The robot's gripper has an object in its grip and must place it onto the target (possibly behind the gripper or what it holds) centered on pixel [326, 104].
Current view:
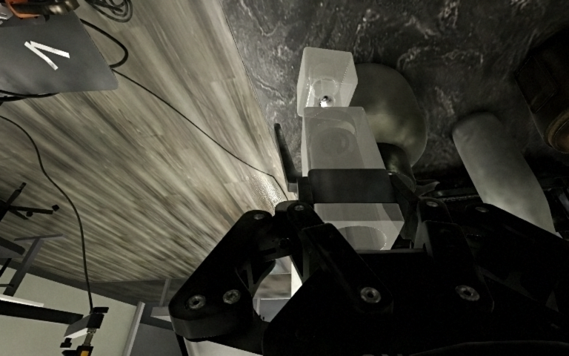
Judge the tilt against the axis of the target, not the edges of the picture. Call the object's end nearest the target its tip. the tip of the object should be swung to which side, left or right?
right

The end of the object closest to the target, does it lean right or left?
It leans left.

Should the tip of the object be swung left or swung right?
It should be swung right.

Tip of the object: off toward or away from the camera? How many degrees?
Away, 7°

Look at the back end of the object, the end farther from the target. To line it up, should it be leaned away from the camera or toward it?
Away

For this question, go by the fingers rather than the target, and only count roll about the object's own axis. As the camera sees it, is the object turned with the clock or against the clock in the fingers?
with

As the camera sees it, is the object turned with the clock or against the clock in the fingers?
with

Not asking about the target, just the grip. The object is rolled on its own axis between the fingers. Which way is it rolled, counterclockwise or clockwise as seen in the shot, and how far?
Clockwise, 3°
